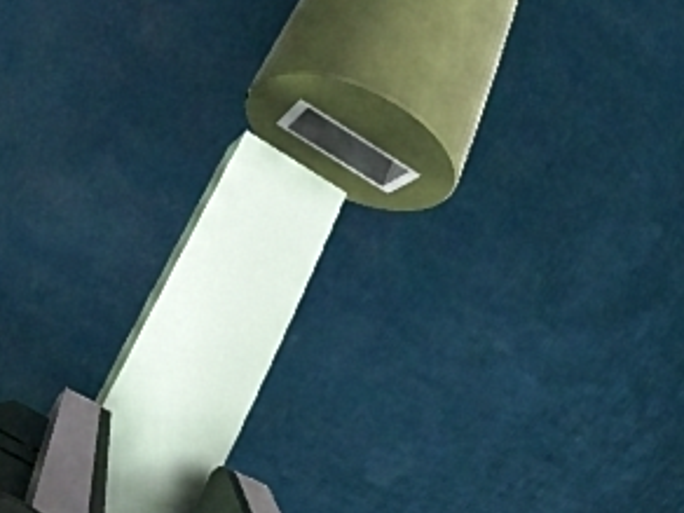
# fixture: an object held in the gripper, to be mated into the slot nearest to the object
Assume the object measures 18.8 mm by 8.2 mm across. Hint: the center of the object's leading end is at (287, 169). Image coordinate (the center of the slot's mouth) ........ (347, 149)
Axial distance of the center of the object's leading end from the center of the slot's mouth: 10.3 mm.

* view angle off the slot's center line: 61°
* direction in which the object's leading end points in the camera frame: [0.41, -0.81, 0.42]
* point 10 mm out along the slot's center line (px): (324, 197)
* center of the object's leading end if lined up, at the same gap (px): (324, 199)
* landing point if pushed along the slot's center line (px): (312, 118)
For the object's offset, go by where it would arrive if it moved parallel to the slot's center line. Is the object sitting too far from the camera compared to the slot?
No
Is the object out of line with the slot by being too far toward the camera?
Yes
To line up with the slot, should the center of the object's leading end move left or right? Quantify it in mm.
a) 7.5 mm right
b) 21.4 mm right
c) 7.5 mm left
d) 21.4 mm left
a
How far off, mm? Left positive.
7.5 mm
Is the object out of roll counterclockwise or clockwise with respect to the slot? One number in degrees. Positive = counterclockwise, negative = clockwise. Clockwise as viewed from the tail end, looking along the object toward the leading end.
-3
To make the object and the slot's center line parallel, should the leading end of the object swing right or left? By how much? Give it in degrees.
1° right
